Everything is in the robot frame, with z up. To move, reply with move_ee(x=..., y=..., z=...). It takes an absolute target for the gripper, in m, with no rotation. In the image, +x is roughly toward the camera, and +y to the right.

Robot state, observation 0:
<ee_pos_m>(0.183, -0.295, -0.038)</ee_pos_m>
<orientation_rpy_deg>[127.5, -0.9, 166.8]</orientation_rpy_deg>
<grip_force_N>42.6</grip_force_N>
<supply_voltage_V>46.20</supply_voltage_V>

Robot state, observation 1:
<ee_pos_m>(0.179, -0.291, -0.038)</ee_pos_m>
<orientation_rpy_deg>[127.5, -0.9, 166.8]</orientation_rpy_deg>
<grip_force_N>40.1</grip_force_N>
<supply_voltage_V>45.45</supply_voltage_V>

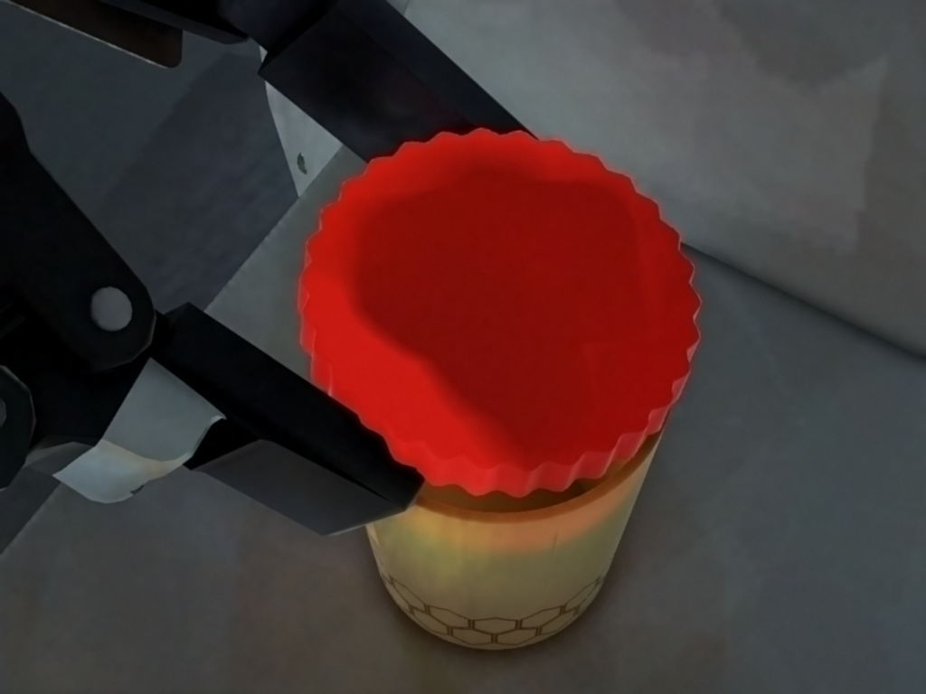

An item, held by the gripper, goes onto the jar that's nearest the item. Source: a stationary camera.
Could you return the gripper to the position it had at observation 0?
move_ee(x=0.183, y=-0.295, z=-0.038)
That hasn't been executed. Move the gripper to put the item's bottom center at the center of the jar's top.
move_ee(x=0.183, y=-0.290, z=-0.042)
